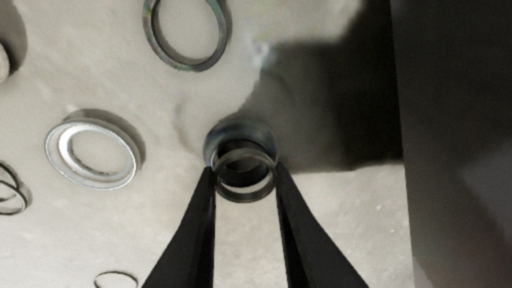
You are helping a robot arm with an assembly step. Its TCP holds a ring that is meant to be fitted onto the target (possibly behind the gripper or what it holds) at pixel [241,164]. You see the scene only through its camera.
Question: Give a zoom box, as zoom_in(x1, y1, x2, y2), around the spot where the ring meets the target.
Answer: zoom_in(180, 110, 320, 250)
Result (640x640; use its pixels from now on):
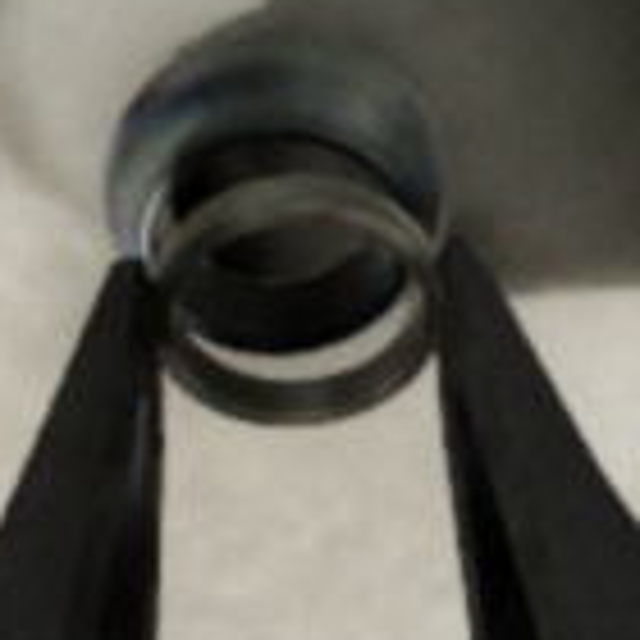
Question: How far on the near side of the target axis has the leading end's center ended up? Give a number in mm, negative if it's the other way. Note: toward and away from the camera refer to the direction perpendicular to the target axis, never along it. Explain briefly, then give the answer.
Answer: Leading end at [297, 293], target at [279, 248]
Gap along the axis ≈ 4.7 mm
Pushed straight on, it lands at [296, 271]
Its miss has a component of 23.3 px to the far side
Scale that way ≈ 6.52 px/mm
Offset = 23.3 / 6.52 = 3.6 mm
Answer: -3.6
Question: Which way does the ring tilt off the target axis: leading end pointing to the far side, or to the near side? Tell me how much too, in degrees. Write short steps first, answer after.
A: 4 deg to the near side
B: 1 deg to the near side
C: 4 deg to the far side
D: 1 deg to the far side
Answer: If it were straight, the ring would be seen about 37° from end-on
It's seen about 41° from end-on
Its back end leans 41 - 37 = 4° to the far side, so its leading end points to the near side
Answer: A
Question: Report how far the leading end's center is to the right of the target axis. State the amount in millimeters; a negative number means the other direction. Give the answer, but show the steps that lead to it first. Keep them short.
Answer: Leading end at [297, 293], target at [279, 248]
Gap along the axis ≈ 4.7 mm
Pushed straight on, it lands at [296, 271]
Its miss has a component of 15.9 px right
Scale that way ≈ 7.86 px/mm
Offset = 15.9 / 7.86 = 2.0 mm
Answer: 2.0
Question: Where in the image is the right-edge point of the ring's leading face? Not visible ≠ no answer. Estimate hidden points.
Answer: [437, 285]
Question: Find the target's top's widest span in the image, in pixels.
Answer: 292
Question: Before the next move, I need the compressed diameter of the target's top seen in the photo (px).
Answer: 241
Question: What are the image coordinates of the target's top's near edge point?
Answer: [272, 116]
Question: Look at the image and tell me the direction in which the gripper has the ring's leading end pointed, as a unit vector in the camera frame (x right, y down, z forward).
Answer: [-0.09, -0.52, 0.85]
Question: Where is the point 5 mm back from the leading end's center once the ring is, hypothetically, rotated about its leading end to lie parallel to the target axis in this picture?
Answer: [299, 318]
